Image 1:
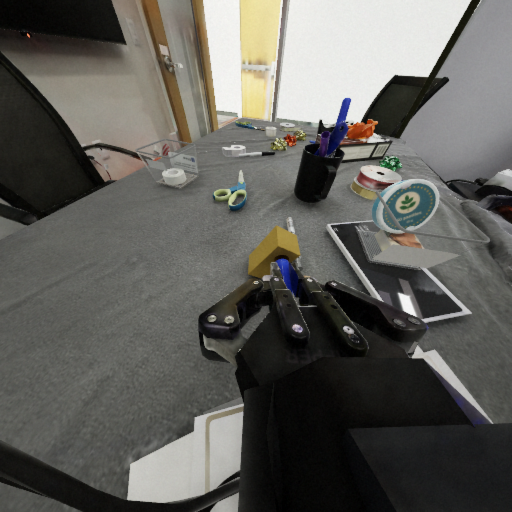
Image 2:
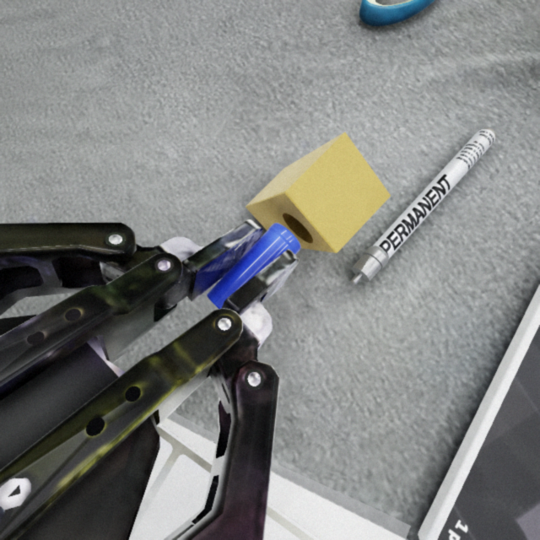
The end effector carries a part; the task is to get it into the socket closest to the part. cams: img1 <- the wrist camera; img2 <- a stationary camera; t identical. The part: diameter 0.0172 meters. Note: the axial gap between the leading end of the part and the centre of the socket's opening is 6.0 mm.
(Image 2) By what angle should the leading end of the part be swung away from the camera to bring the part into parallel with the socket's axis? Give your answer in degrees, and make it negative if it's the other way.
-1
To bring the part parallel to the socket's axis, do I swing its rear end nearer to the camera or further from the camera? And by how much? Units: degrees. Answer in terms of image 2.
Further, 1 degree
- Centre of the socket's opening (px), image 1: (281, 259)
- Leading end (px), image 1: (281, 262)
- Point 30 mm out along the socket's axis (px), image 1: (283, 280)
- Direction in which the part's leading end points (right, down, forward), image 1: [0.01, -0.78, 0.63]
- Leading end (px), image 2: (288, 235)
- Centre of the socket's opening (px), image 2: (297, 228)
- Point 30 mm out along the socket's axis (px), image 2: (253, 274)
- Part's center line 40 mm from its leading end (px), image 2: (227, 298)
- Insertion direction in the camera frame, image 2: [0.69, -0.71, 0.12]
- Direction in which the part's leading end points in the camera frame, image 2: [0.68, -0.72, 0.13]
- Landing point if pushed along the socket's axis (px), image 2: (296, 226)
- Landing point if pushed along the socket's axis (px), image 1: (281, 258)
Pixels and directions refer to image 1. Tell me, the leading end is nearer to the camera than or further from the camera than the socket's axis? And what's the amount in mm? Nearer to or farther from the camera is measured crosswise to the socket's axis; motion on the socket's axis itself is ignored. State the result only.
Nearer, 2 mm
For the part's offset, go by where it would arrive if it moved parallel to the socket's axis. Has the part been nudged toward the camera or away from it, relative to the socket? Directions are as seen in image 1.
Toward it
